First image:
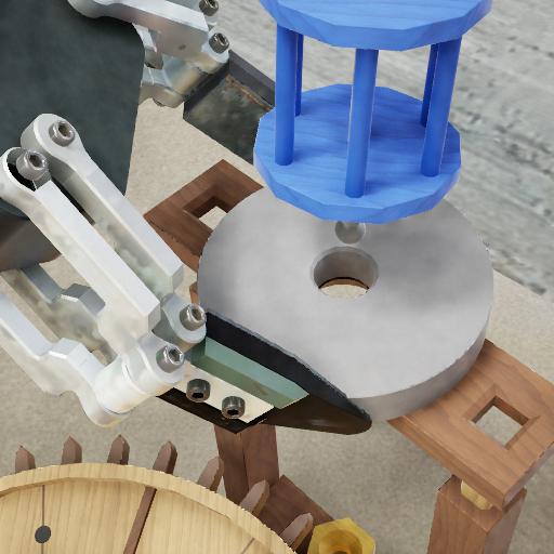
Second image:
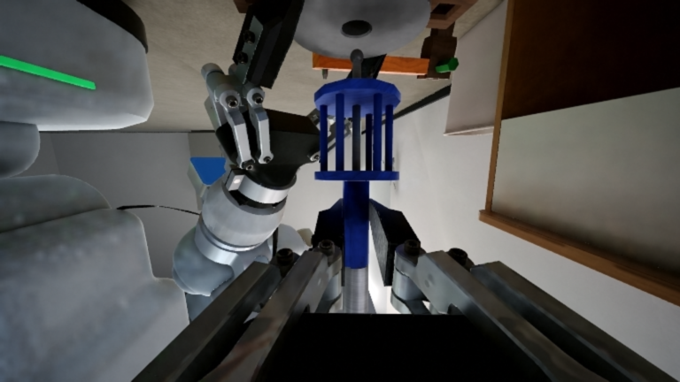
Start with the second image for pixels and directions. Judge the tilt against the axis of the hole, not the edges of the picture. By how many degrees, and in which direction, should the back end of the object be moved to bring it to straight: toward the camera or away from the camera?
7°, away from the camera

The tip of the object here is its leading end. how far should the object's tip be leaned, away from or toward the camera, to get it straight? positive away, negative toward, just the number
-7°

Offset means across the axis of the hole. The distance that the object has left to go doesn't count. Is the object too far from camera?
No
